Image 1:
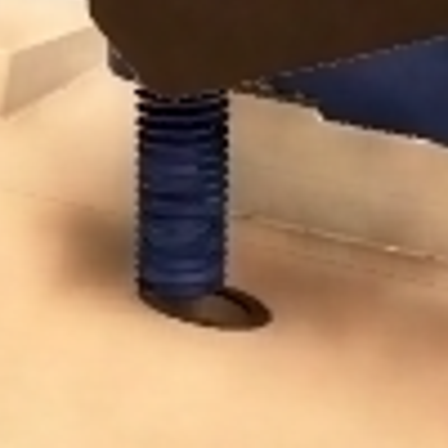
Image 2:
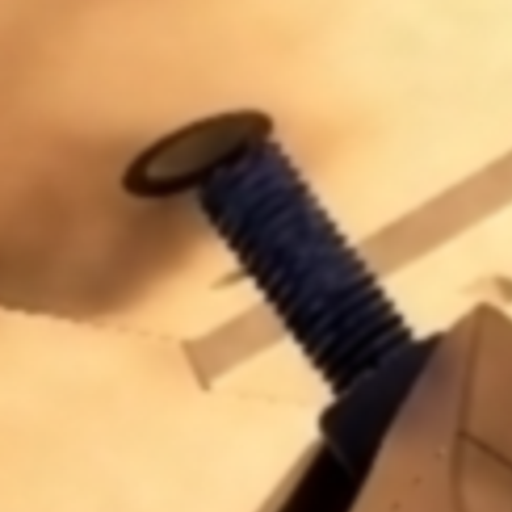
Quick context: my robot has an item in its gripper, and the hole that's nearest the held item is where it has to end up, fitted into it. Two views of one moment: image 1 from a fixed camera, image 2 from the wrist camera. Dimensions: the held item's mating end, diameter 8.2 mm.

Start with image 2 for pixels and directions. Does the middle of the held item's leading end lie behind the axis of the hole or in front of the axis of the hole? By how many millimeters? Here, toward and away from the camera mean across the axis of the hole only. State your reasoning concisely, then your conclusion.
Image 2: leading end at (236, 170), hole at (198, 155)
Image 1: leading end at (181, 282), hole at (204, 302)
Let g be the gap along the axis, d the offset away from image 2's camera, and s the offset to the right in image 2
s ≈ 2.2 mm
In image 2 it looks 2.3 mm out along the axis: 0.93 g + 0.37 d = 2.3
In image 1 it looks -2.4 mm across the axis (right is positive): -0.92 d - 0.38 s = -2.4
Solving: g = 1.8 mm, d = 1.7 mm
Final answer: Behind, 1.7 mm

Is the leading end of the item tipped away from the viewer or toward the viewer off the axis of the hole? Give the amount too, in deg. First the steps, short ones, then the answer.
If it were straight, the item would be seen about 69° from end-on
It's seen about 75° from end-on
Its rear end leans 75 - 69 = 6° away from the viewer, so its leading end points toward the viewer
Final answer: Toward, 6 degrees
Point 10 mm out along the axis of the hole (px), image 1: (225, 199)
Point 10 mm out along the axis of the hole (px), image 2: (249, 266)
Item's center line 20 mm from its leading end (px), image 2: (381, 378)
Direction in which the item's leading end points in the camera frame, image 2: [-0.57, -0.80, 0.16]
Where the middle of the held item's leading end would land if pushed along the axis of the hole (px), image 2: (227, 150)
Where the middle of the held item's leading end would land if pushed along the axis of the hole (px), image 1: (177, 301)

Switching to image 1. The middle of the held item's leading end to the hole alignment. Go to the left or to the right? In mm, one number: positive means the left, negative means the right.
-2.4

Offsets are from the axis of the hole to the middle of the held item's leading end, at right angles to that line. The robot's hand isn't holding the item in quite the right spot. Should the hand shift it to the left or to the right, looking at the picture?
It should shift it to the right.

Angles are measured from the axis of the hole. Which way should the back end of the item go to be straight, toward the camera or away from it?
Away from the camera, by 7°.

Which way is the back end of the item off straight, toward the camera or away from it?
Toward the camera, by 7°.
